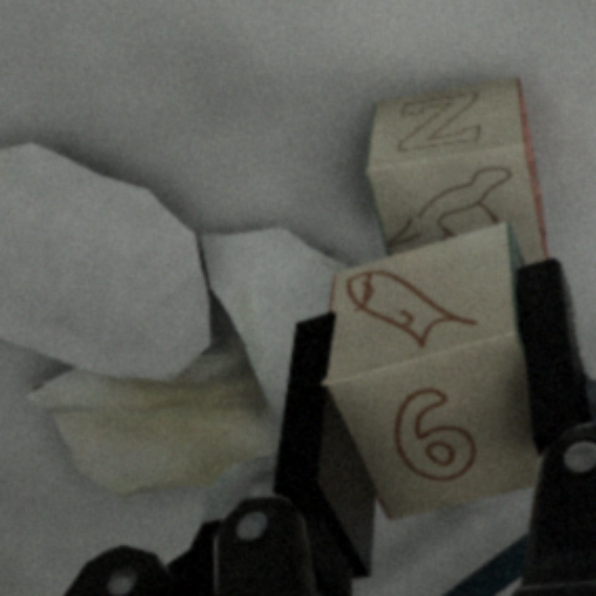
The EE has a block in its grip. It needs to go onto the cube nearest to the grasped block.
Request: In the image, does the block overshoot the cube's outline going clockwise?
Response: No.
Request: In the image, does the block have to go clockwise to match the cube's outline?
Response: Yes.
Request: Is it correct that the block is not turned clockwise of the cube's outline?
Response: Yes
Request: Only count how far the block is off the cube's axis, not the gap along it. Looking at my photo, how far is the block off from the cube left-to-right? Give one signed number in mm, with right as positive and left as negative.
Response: -1.6 mm
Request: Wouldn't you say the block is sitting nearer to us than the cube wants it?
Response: Yes
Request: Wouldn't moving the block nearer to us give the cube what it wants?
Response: No
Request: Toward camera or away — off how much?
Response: 1.6 mm toward the camera.
